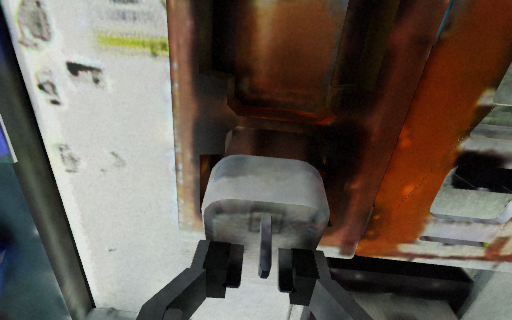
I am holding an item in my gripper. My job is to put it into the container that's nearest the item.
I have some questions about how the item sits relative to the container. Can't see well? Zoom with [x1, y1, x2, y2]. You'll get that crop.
[100, 10, 410, 320]
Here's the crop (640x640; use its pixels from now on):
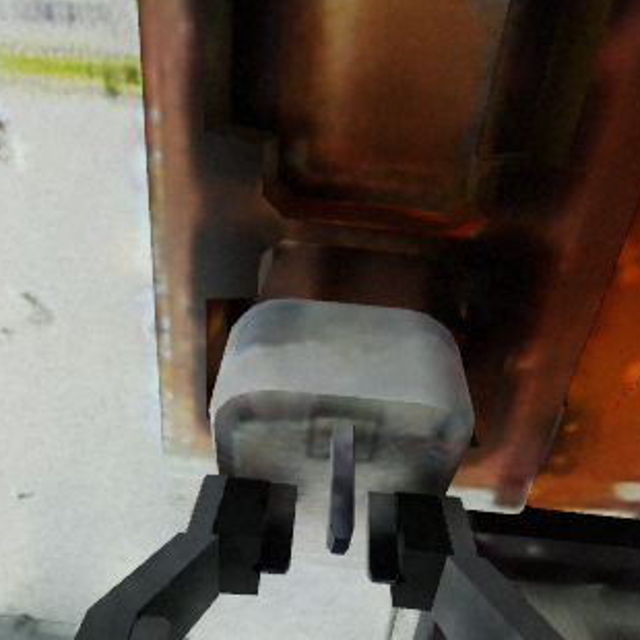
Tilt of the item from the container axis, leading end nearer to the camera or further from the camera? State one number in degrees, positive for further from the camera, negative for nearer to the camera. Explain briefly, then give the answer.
If it were straight, the item would be seen about 36° from end-on
It's seen about 51° from end-on
Its back end leans 51 - 36 = 15° further from the camera, so its leading end points nearer to the camera
Answer: -15
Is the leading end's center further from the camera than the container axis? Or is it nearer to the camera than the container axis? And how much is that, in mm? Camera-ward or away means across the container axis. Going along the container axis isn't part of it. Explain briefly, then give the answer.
Leading end at (333, 402), container at (349, 377)
Gap along the axis ≈ 15.4 mm
Pushed straight in, it lands at (335, 373)
Its miss has a component of 3.8 px nearer to the camera
Scale that way ≈ 2.69 px/mm
Offset = 3.8 / 2.69 = 1.4 mm
Answer: 1.4 mm nearer
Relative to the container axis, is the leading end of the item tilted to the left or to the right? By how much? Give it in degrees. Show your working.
Leading end at (333, 402)
50 mm back along its center line: (325, 593)
If it were straight, that would be at (326, 556)
The difference has a component of 1.2 px to the left
At about 4.99 px/mm, that's 1.2 / 4.99 = 0.2 mm
Its back end leans asin(0.2 / 50) = 0° that way
Answer: 0°
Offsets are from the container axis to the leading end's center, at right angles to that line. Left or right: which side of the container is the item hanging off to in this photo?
left
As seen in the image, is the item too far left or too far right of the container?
Too far left
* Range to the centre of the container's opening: 15.5 cm
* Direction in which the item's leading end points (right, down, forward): [0.05, -0.64, 0.76]
